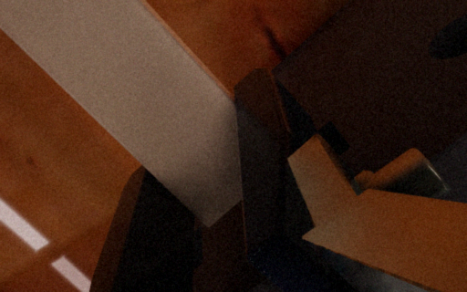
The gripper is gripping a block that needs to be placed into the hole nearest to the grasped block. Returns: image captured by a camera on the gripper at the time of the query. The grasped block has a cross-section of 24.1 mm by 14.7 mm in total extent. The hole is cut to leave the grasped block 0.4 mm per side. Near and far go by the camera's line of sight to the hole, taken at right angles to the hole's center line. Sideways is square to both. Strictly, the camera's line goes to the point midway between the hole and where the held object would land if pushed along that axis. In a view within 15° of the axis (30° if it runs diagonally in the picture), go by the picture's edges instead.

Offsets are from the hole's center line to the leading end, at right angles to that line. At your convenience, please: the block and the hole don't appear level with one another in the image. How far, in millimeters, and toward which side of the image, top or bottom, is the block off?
Toward the bottom, 12.9 mm

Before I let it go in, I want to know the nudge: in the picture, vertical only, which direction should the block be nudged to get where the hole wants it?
Up

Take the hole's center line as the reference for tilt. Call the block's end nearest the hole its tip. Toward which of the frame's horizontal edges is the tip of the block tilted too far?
Toward the bottom edge

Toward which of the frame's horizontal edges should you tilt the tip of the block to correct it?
Toward the top edge

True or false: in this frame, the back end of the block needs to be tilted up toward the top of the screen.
False

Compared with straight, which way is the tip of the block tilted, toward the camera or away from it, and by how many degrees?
Toward the camera, 10°
